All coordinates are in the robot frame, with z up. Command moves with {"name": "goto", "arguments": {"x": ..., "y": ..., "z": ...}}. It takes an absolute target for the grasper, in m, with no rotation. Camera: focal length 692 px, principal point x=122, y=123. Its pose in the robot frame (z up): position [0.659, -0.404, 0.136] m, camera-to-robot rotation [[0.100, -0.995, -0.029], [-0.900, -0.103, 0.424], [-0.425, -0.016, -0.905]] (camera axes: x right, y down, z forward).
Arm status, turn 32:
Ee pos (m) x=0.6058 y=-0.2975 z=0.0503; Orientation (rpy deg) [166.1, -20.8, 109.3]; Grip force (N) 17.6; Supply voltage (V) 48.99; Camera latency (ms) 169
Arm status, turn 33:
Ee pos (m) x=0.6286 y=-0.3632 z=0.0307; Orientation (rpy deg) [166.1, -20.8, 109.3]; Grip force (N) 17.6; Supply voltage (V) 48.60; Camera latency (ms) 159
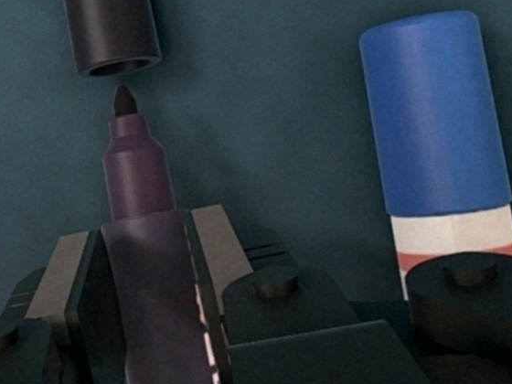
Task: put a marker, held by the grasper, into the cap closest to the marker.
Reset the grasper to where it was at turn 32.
{"name": "goto", "arguments": {"x": 0.6058, "y": -0.2975, "z": 0.0503}}
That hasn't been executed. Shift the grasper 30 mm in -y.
{"name": "goto", "arguments": {"x": 0.6286, "y": -0.3932, "z": 0.0307}}
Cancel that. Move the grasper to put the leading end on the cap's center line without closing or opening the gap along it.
{"name": "goto", "arguments": {"x": 0.6277, "y": -0.3605, "z": 0.0234}}
